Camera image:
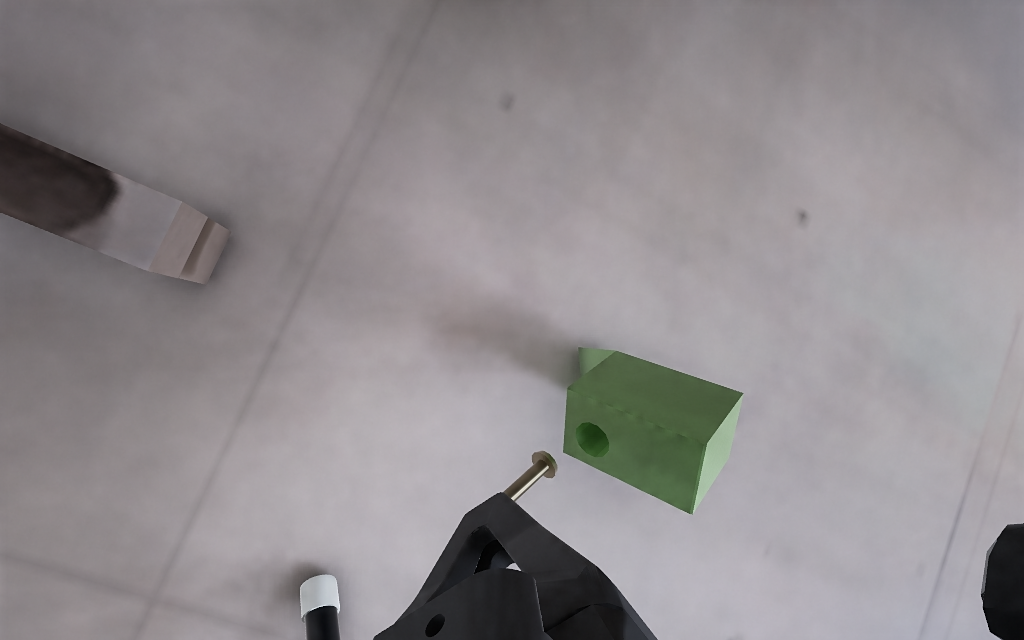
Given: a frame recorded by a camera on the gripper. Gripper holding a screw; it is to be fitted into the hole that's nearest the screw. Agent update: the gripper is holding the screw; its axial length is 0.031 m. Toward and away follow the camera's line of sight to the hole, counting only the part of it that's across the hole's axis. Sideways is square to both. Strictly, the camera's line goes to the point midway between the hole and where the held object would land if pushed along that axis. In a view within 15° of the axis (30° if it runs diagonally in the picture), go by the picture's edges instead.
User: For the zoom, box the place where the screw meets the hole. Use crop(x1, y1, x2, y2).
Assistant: crop(490, 380, 650, 540)
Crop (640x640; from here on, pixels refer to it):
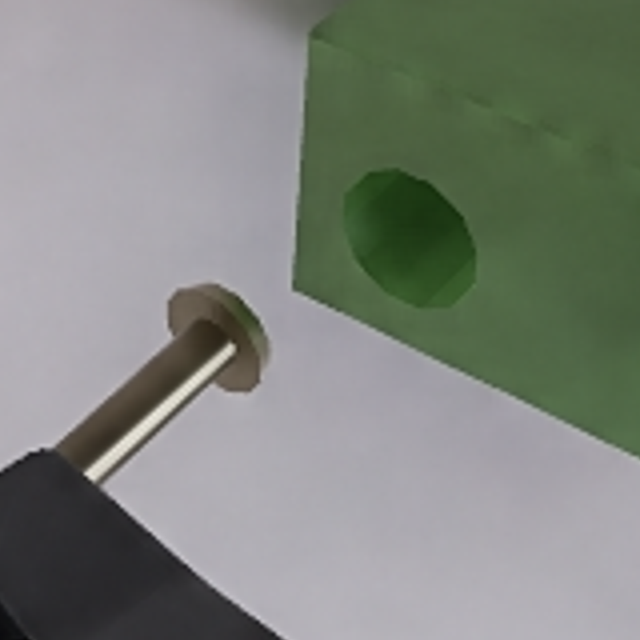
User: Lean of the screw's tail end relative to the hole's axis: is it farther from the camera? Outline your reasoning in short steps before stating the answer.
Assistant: If it were straight, the screw would be seen about 49° from end-on
It's seen about 57° from end-on
Its tail end leans 57 - 49 = 8° farther from the camera, so its leading end points closer to the camera
Answer: yes
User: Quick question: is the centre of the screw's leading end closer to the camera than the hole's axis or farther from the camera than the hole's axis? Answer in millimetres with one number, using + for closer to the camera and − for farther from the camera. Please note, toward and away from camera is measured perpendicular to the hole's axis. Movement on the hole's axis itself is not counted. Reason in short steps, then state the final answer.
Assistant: Leading end at [235, 320], hole at [408, 239]
Gap along the axis ≈ 12.8 mm
Pushed straight in, it lands at [318, 247]
Its miss has a component of 72.5 px farther from the camera
Scale that way ≈ 8.05 px/mm
Offset = 72.5 / 8.05 = 9.0 mm
Answer: -9.0
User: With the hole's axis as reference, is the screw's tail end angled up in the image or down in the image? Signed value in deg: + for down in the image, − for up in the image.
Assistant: 1
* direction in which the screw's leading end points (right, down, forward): [0.67, -0.41, 0.62]
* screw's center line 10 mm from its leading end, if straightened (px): [165, 383]
